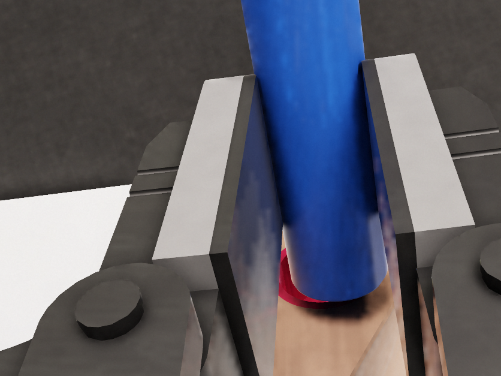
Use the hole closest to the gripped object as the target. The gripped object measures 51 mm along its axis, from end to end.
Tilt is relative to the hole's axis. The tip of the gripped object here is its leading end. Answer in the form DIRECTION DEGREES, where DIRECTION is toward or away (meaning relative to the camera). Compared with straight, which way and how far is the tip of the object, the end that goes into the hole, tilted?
toward 6
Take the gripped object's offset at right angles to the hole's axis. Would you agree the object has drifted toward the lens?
Yes
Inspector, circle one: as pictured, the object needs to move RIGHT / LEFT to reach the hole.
Left
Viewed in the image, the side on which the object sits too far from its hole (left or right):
Right
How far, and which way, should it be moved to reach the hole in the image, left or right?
2.1 mm left
